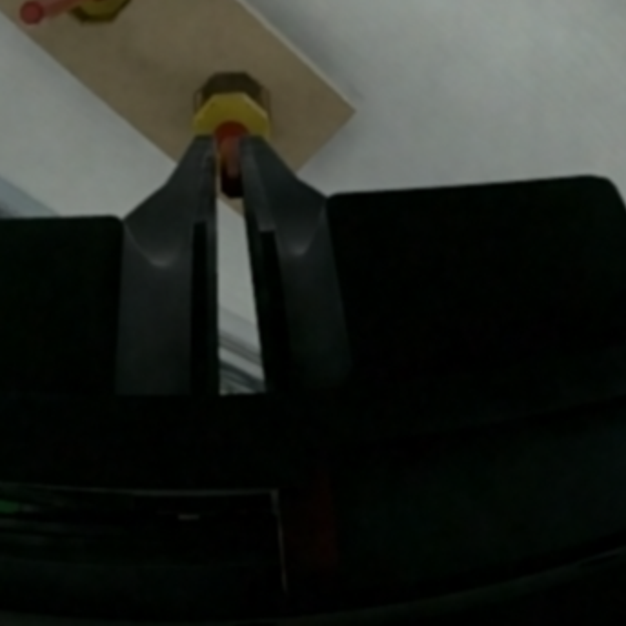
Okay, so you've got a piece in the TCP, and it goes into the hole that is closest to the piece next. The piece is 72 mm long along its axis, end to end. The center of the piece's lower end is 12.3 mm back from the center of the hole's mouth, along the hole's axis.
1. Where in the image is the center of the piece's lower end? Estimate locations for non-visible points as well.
(230, 116)
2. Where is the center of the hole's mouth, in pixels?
(232, 108)
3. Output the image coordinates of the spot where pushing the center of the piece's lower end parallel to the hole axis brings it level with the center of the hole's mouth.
(229, 106)
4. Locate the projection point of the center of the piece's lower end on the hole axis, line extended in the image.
(232, 118)
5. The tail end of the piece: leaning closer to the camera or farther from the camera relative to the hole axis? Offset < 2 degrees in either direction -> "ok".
Closer
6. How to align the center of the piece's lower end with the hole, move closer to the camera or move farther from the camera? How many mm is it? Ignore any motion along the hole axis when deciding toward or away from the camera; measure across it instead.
Farther, 0.7 mm
